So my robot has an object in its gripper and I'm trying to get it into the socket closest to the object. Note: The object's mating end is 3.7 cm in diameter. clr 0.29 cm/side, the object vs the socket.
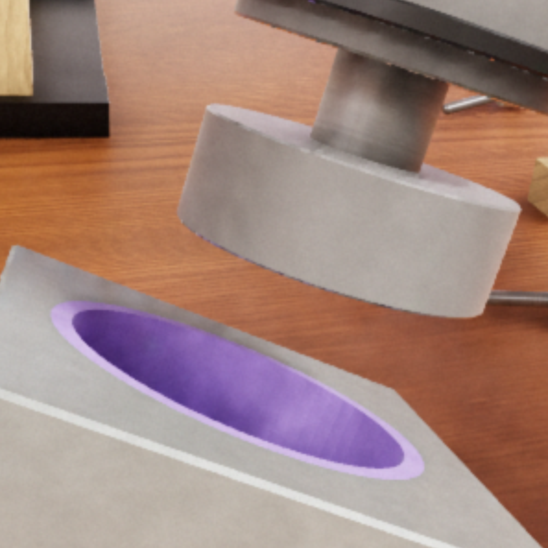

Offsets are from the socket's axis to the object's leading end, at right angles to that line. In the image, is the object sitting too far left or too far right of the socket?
Right
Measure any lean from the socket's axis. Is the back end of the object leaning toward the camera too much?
Yes
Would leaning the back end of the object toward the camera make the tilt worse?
Yes
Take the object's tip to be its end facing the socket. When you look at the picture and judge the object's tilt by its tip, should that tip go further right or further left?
The tip should go further left.
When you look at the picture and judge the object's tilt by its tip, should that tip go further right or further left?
The tip should go further left.
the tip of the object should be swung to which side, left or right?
left
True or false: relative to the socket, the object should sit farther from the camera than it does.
True
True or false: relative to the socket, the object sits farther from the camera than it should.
False
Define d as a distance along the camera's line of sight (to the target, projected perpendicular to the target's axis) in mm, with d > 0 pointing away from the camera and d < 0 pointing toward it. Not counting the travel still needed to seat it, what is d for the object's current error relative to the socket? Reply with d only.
-2
